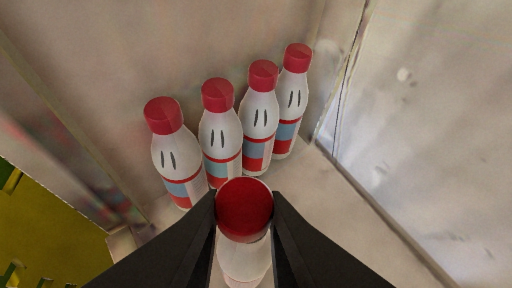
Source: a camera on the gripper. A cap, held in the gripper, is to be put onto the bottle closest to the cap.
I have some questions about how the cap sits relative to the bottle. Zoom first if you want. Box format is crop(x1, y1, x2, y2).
crop(150, 148, 290, 288)
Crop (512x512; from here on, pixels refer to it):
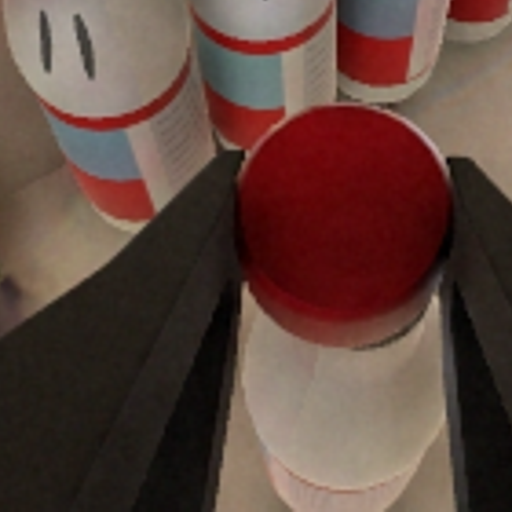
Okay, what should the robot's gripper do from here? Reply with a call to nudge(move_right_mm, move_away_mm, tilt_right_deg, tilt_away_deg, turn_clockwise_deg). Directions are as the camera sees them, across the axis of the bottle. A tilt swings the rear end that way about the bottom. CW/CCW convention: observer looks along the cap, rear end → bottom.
nudge(2.8, 4.0, 0, 5, 0)
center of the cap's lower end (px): (343, 237)
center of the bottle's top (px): (361, 273)
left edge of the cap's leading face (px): (239, 227)
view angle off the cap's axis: 15°
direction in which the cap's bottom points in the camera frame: [-0.05, 0.49, 0.87]
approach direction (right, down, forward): [-0.06, 0.57, 0.82]
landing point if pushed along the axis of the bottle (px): (339, 299)
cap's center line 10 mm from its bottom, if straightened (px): (346, 206)
